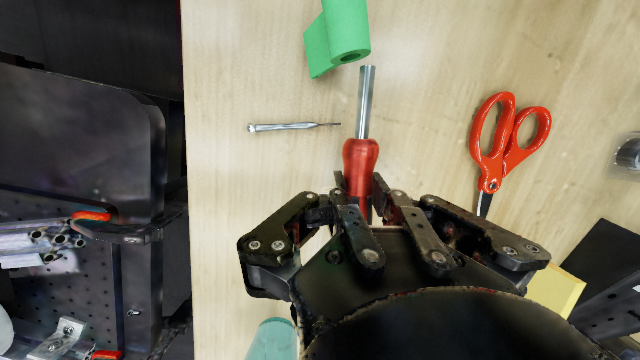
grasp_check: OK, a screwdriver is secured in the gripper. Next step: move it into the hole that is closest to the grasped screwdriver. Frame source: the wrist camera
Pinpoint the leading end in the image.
(367, 66)
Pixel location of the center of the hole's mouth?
(350, 57)
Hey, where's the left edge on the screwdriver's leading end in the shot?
(359, 66)
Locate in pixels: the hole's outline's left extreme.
(340, 60)
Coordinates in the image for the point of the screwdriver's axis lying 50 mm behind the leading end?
(361, 139)
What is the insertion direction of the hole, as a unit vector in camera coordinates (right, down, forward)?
[-0.18, -0.94, -0.27]
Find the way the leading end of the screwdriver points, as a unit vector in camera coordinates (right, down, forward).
[0.02, -0.95, -0.32]
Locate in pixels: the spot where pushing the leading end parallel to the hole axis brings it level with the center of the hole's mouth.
(366, 52)
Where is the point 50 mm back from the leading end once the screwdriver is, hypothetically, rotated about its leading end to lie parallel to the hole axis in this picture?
(375, 138)
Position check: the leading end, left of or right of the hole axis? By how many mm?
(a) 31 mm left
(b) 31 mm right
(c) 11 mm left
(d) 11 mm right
d
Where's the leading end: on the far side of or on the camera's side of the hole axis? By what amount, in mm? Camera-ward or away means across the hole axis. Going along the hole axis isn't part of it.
Unclear from this view: somewhere between 4 mm to the camera's side and 7 mm to the far side. A closer look or another angle would help.
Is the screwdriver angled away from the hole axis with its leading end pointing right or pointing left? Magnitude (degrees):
Right, 12 degrees
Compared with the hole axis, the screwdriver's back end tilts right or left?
Left
